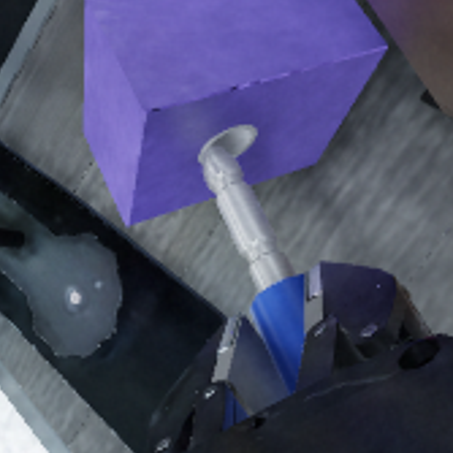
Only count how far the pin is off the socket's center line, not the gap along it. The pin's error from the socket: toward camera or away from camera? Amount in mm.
Toward camera, 3.4 mm.

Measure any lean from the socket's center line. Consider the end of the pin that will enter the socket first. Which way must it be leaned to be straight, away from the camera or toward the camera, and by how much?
Toward the camera, 7°

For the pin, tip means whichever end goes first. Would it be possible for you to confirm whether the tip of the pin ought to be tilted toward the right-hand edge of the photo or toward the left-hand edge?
It ought to be tilted toward the left-hand edge.

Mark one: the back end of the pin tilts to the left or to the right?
left

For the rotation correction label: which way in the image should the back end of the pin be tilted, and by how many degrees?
Right, 2°

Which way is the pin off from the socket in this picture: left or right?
left
